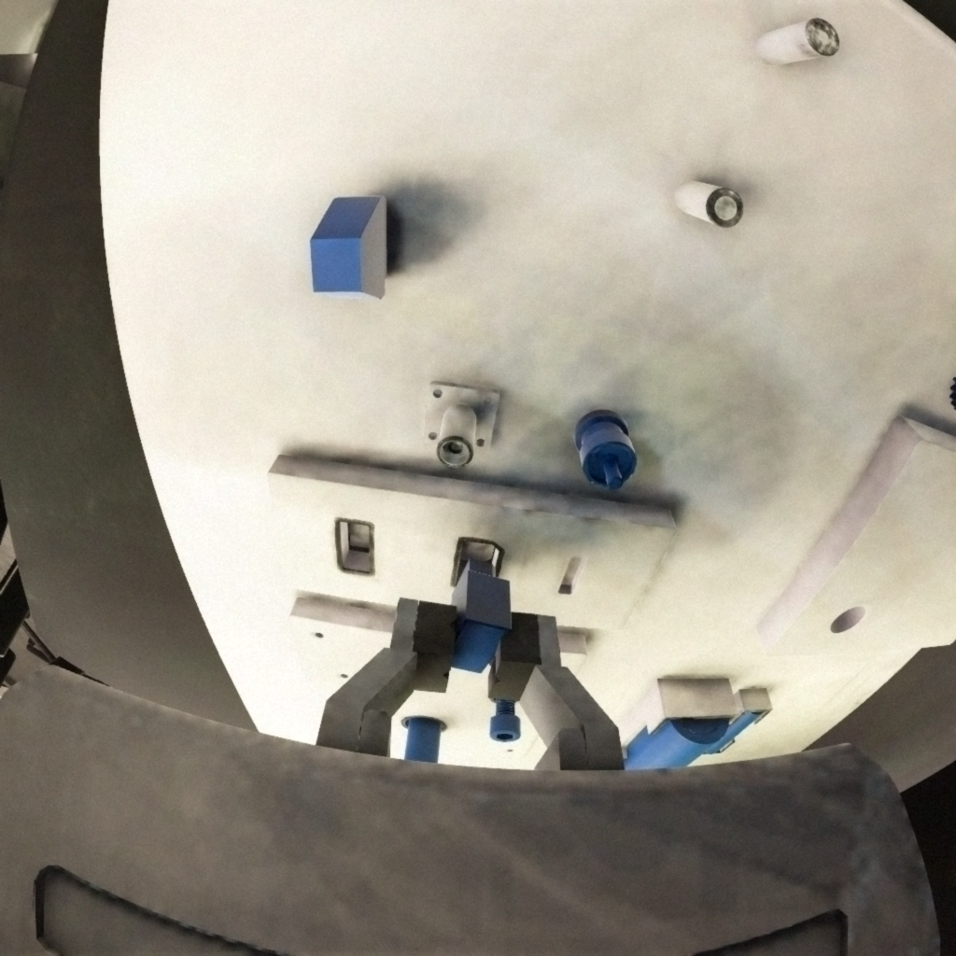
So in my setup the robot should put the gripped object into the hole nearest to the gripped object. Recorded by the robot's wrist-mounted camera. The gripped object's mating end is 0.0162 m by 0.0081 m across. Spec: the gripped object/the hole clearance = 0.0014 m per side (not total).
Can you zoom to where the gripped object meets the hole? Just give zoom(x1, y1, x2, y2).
zoom(390, 530, 560, 700)
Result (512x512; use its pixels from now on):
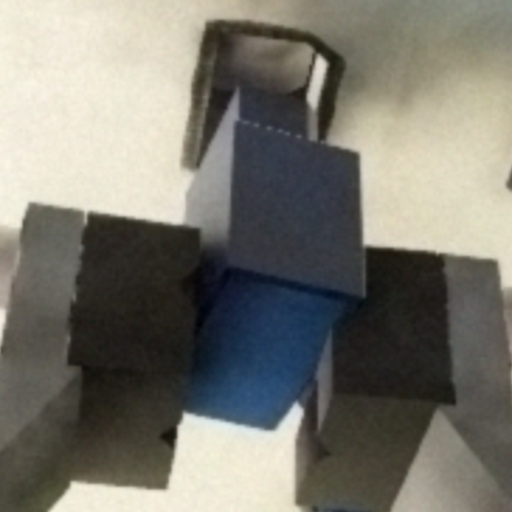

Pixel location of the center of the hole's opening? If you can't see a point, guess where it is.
[261, 110]

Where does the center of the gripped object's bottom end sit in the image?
[252, 151]

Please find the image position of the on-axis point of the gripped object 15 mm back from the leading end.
[248, 272]

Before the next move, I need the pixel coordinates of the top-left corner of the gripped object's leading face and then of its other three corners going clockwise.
[240, 82], [323, 105], [263, 213], [185, 193]

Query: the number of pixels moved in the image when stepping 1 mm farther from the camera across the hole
6.9

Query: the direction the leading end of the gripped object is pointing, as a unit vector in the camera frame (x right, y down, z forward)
[0.02, -0.56, 0.83]

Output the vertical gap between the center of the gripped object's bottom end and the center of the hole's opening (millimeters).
6.0

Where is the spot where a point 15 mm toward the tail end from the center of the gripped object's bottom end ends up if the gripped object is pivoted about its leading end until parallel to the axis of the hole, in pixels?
[243, 277]

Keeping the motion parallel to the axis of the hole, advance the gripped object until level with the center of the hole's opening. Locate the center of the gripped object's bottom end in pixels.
[255, 105]

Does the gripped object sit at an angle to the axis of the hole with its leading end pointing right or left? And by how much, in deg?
1° left

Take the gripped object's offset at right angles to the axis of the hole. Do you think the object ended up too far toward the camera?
Yes

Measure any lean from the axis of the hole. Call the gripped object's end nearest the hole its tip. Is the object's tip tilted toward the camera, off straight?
No.

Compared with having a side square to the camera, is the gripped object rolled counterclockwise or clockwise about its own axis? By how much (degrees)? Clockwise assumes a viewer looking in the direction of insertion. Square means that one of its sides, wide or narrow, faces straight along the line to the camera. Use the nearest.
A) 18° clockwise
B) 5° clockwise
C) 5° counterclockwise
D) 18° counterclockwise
A

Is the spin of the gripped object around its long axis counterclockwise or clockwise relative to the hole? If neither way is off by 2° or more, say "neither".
Clockwise

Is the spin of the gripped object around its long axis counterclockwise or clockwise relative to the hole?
Clockwise
